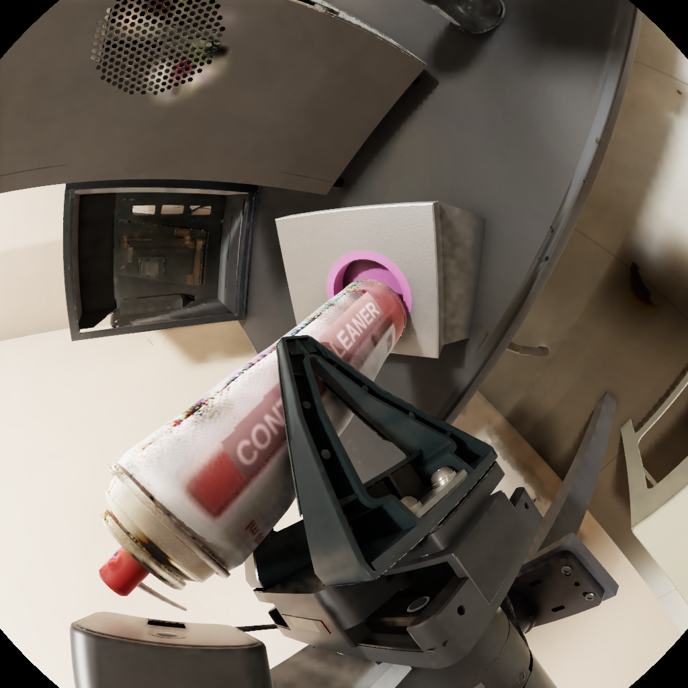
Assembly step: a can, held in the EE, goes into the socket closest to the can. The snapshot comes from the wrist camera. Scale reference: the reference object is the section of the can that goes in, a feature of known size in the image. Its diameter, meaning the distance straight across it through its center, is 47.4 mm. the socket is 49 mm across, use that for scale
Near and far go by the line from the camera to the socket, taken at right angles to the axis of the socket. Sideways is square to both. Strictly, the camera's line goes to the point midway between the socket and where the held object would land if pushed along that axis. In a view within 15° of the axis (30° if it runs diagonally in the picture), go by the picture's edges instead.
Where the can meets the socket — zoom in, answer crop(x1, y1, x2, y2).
crop(60, 280, 420, 640)
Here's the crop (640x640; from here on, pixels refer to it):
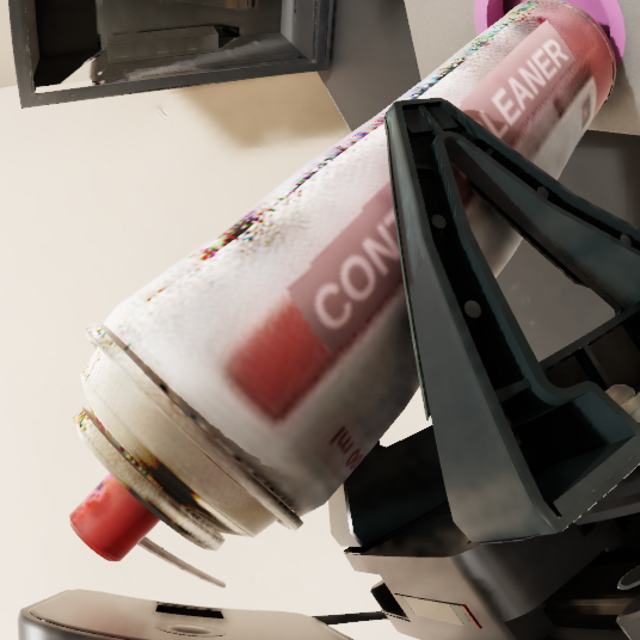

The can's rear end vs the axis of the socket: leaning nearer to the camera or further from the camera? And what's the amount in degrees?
0.0°
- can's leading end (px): (554, 60)
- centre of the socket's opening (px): (545, 29)
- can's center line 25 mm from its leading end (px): (525, 90)
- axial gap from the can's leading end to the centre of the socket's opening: 3 mm
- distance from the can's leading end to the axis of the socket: 11 mm
